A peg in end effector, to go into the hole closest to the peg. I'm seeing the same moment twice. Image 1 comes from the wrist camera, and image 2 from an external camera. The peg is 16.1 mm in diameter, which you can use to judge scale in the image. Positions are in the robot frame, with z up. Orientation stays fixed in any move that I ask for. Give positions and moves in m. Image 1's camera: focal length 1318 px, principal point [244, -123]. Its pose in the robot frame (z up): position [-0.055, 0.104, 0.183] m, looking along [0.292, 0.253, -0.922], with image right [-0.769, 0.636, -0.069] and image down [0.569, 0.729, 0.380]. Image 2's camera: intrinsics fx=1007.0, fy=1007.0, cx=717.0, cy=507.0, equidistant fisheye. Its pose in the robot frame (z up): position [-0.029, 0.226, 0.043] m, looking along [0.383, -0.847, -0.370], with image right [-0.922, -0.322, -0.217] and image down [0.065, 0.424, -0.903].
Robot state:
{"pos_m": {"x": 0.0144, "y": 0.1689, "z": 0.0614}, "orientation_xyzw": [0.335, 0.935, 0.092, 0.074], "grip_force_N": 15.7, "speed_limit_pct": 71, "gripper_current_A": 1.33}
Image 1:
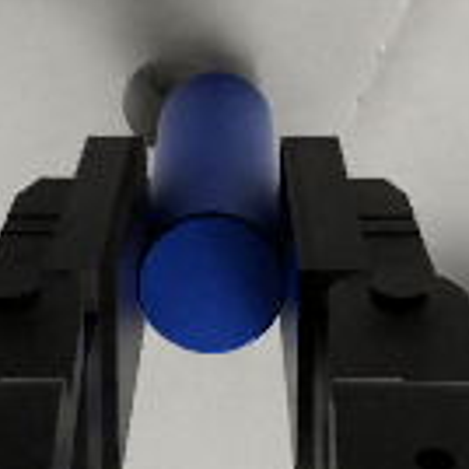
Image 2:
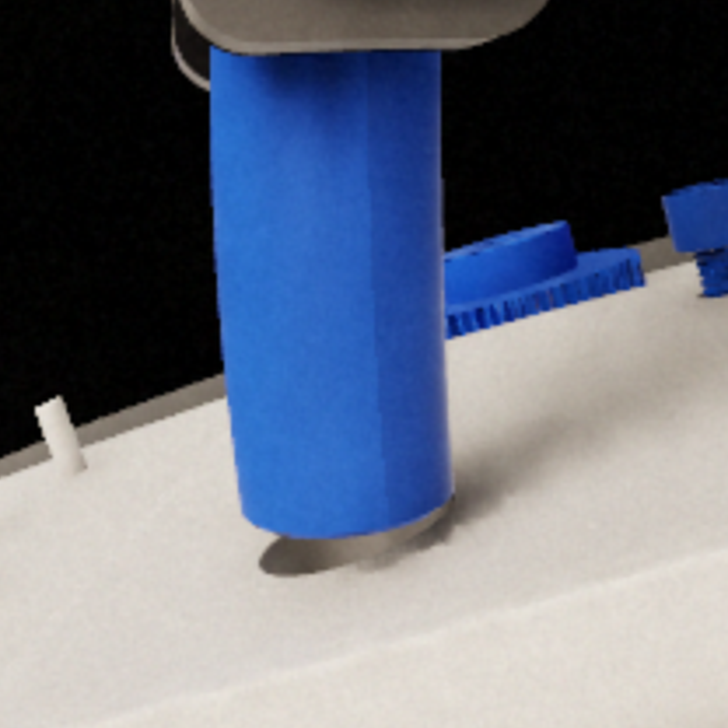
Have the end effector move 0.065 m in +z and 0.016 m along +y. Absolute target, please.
{"x": 0.0144, "y": 0.1849, "z": 0.1264}
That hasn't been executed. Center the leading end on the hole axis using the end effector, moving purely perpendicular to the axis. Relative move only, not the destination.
{"x": 0.0040, "y": -0.0039, "z": 0.0000}
